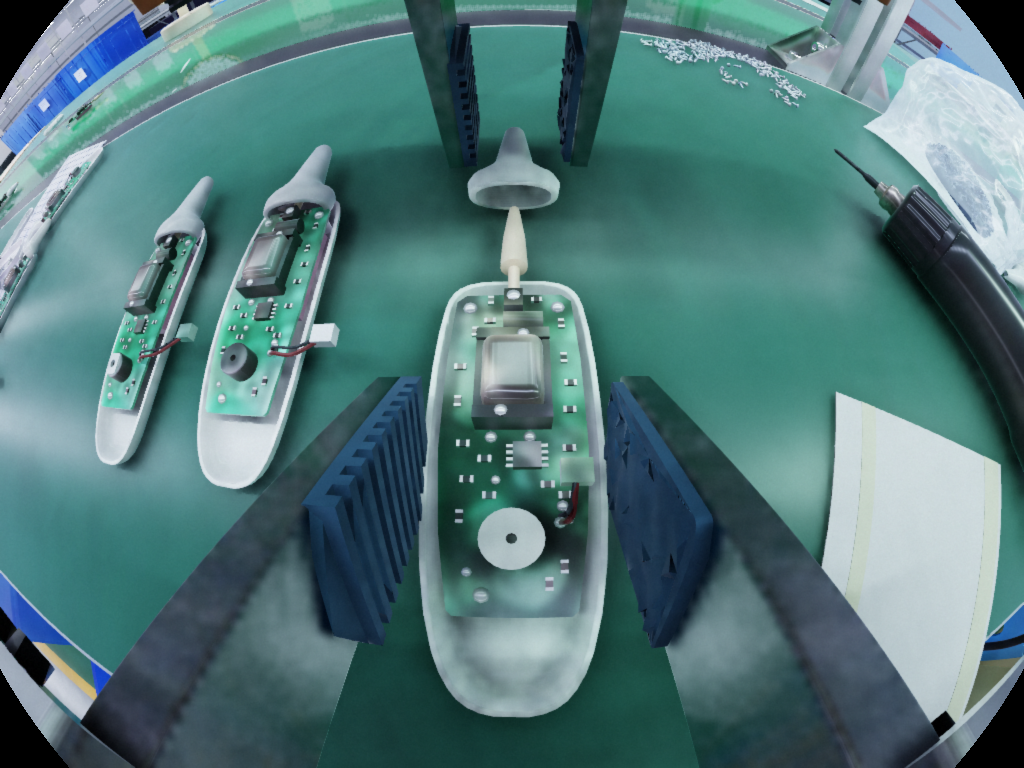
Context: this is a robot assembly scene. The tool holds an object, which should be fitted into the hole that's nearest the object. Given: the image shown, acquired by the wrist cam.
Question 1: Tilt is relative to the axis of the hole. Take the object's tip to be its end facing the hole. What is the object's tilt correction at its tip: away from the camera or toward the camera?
The tip needs 8° toward the camera.
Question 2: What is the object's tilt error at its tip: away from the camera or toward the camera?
The tip is off by 8° away from the camera.
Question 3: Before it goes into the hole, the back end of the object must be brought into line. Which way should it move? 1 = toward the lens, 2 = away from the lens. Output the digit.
2
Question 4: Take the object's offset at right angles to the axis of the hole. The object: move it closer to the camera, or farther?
Closer
